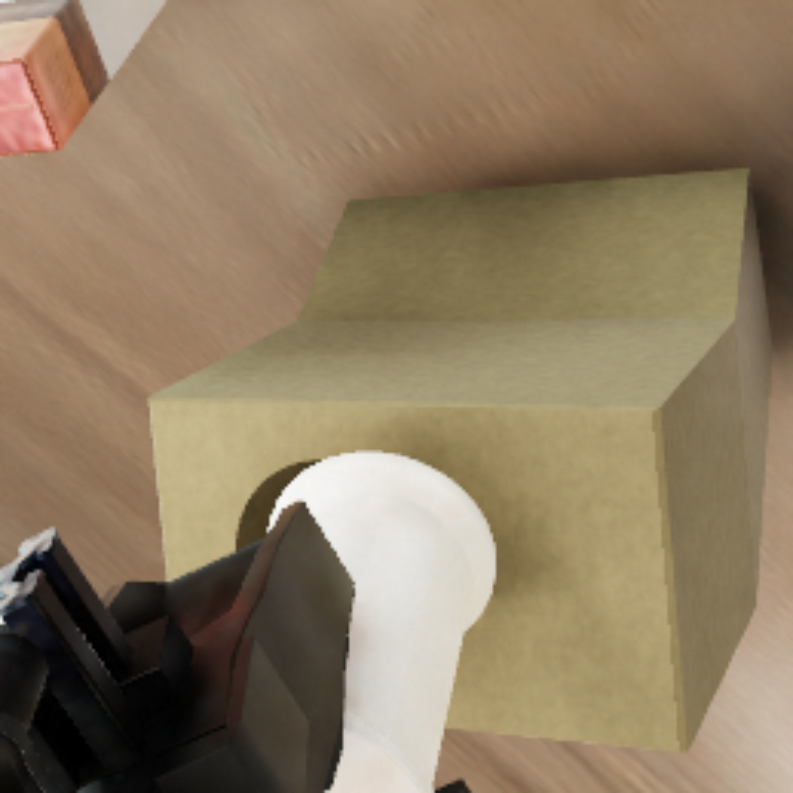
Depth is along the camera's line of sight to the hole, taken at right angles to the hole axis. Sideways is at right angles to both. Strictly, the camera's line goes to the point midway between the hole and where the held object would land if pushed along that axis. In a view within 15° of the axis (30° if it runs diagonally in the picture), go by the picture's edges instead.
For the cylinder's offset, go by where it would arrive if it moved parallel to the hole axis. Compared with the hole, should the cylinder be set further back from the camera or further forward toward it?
Further back

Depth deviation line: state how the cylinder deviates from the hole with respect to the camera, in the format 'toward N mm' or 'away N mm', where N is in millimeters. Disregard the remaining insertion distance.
toward 15 mm

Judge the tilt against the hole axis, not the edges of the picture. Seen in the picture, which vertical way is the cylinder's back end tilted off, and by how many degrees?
Down, 18°

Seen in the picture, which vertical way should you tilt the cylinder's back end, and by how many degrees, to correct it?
Up, 18°

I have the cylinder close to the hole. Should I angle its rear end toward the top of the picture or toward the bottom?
Top
